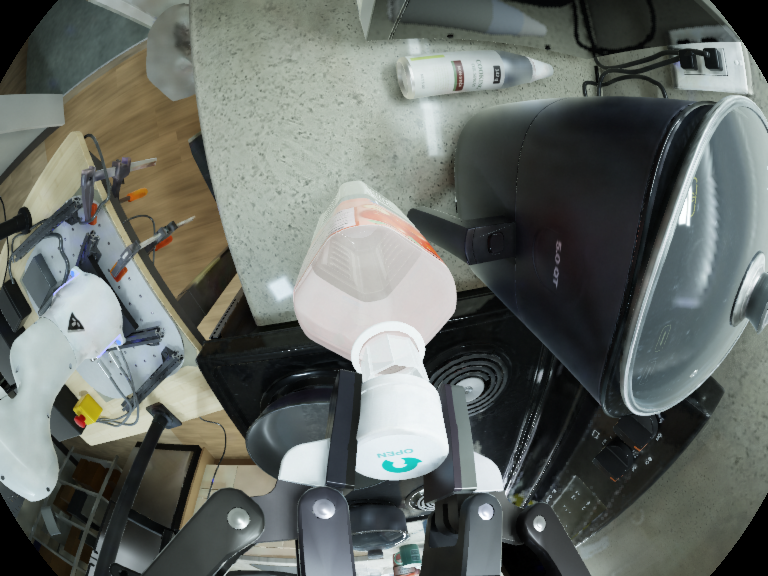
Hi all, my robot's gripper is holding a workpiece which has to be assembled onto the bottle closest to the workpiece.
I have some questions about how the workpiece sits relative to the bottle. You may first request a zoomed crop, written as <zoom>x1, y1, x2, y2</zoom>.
<zoom>280, 310, 470, 500</zoom>
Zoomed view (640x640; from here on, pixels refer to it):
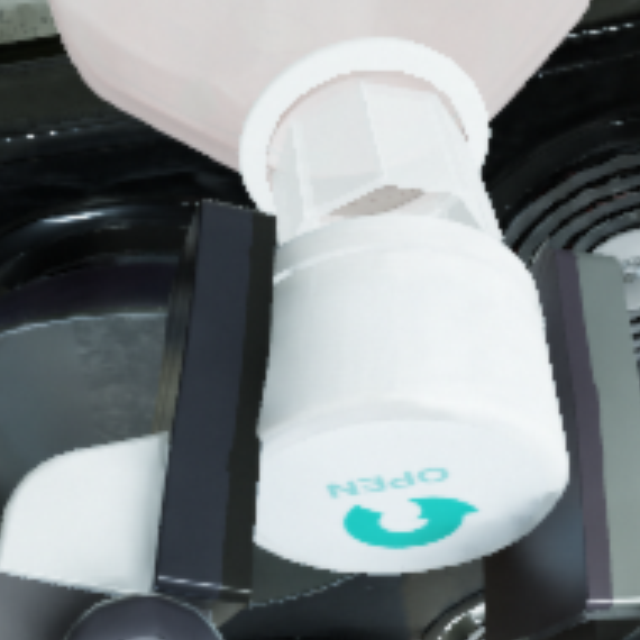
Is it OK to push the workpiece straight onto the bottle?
Not yet. Swing the workpiece's tail end 4.1° to the right, pivoting on its leading end. Move the workpiece 2.3 mm to the right and 4.6 mm away from the viewer. Then slide it straight on.
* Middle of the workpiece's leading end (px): (385, 323)
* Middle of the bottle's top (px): (393, 258)
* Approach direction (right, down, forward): [-0.12, -0.43, 0.89]
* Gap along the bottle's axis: 13.4 mm
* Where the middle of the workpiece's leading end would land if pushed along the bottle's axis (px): (366, 234)
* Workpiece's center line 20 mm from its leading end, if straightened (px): (419, 487)
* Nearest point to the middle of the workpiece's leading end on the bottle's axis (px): (413, 346)
